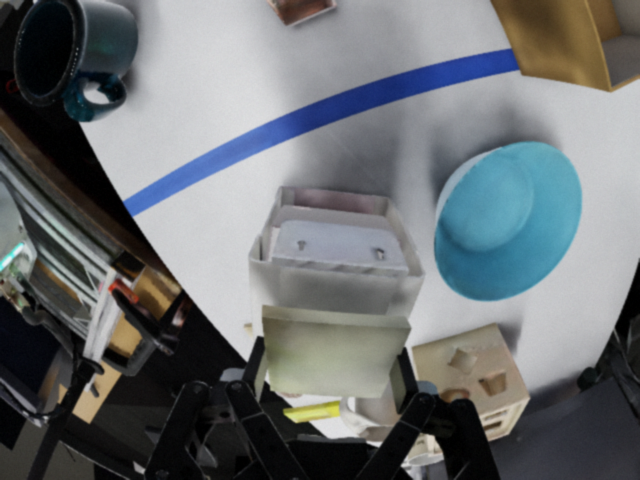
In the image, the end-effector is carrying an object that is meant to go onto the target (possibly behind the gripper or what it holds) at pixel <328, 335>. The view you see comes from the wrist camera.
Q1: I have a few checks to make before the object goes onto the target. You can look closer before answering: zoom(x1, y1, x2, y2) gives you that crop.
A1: zoom(140, 140, 430, 430)
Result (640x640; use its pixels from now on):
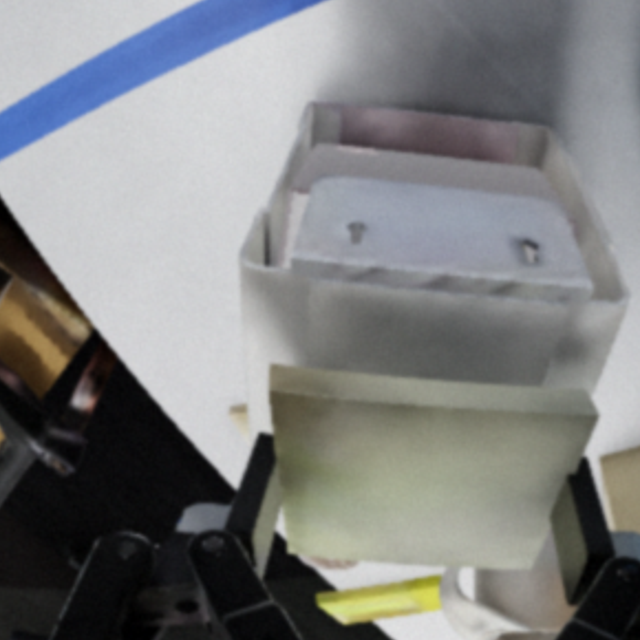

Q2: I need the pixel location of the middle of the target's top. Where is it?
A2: (415,432)

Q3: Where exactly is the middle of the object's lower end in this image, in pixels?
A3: (418,473)

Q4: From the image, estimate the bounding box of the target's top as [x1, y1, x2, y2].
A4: [302, 280, 571, 529]

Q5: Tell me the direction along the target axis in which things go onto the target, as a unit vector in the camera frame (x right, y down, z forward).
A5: [0.03, -0.52, 0.85]

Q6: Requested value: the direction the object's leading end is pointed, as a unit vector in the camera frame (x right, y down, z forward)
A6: [0.03, -0.54, 0.84]

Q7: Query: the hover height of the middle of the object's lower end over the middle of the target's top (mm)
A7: 26.5

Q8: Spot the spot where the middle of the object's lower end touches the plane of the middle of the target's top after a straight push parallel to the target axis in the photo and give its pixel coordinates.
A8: (418,405)

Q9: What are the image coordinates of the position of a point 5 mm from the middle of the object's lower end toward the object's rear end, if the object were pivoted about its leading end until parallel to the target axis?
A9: (417,488)

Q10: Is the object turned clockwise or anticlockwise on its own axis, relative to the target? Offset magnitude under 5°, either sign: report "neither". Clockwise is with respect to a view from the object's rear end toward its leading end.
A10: neither

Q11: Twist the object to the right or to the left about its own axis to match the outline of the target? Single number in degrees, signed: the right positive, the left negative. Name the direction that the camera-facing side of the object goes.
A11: 2

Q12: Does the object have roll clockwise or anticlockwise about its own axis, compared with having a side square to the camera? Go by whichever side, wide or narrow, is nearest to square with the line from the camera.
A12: clockwise

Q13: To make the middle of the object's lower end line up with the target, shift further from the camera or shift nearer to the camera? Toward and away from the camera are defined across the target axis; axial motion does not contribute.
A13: further

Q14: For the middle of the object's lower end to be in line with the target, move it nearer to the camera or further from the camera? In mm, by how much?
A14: 13.0 mm further

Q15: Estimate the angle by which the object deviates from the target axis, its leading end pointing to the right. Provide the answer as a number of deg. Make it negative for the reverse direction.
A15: 0

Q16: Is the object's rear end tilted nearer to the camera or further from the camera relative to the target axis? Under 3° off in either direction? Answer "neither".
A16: neither

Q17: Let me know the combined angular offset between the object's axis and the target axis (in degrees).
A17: 1
